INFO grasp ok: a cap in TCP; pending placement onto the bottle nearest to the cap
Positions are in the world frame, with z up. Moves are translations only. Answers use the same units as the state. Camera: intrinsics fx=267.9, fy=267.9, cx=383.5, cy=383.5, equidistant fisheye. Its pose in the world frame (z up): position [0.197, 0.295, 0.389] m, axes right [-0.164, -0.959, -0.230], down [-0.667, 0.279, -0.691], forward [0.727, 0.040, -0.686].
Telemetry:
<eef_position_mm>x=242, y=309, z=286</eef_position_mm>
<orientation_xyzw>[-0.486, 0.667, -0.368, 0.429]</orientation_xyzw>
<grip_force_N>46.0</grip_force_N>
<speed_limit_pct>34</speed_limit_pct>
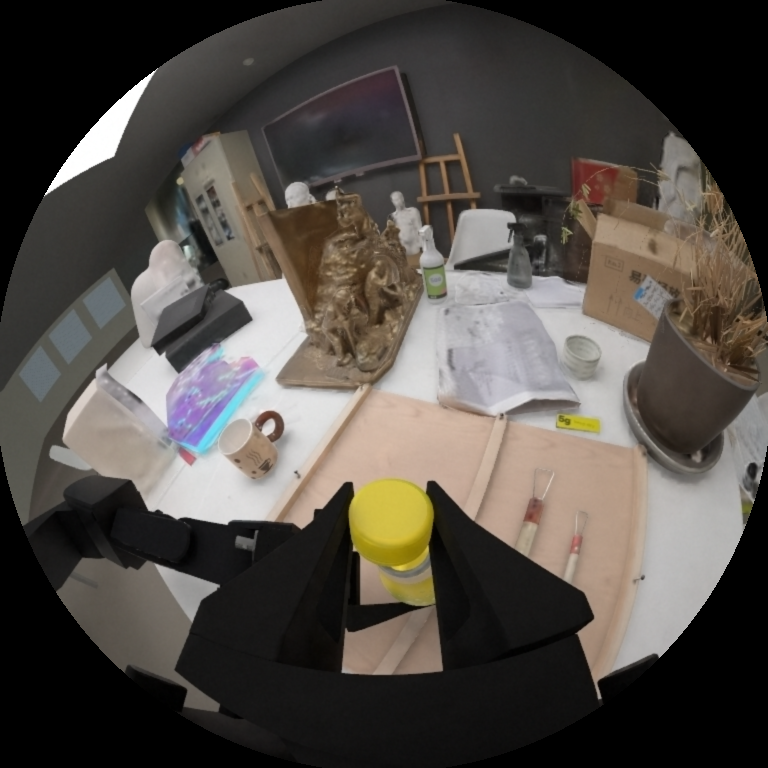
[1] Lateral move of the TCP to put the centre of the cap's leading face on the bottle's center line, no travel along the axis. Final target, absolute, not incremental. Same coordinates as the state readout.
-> x=237, y=306, z=286

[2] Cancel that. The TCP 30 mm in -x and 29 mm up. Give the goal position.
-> x=212, y=309, z=315

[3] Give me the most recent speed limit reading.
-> 34%
